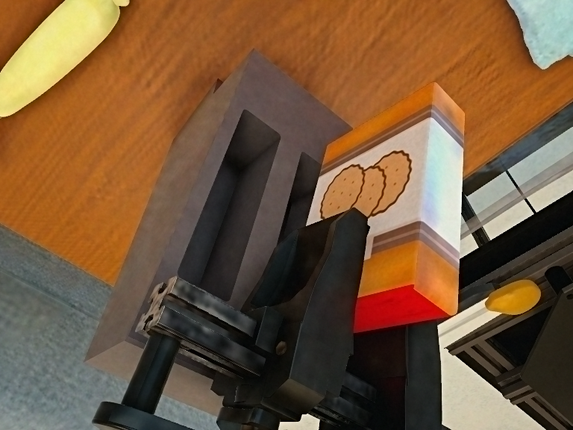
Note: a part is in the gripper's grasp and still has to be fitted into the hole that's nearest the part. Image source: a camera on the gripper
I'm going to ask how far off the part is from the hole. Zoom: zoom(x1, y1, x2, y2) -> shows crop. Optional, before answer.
zoom(160, 80, 490, 410)
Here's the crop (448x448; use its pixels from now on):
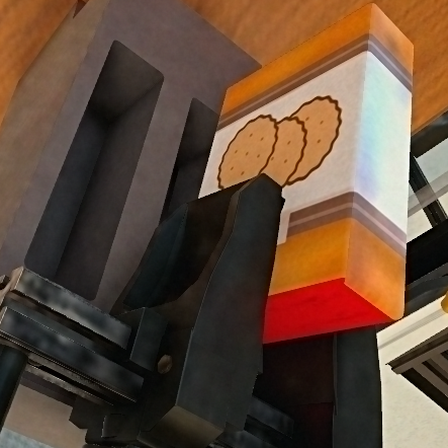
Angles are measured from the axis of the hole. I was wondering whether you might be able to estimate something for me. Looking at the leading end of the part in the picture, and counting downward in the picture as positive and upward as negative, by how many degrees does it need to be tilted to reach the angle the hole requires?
+4°
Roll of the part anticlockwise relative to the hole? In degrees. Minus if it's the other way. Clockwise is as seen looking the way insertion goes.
0
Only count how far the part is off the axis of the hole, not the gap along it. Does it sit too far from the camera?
Yes.
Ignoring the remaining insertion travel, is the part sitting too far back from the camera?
Yes.
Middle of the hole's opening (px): [193, 211]
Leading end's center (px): [222, 207]
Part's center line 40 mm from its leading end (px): [354, 152]
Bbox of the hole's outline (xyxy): [132, 95, 237, 355]
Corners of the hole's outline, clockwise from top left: [192, 95], [237, 128], [193, 355], [132, 323]
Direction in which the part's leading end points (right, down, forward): [-0.63, 0.31, 0.71]
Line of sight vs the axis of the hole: 46 deg
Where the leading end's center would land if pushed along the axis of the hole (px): [201, 218]
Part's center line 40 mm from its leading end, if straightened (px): [348, 138]
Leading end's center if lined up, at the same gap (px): [213, 199]
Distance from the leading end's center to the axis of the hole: 3.2 mm
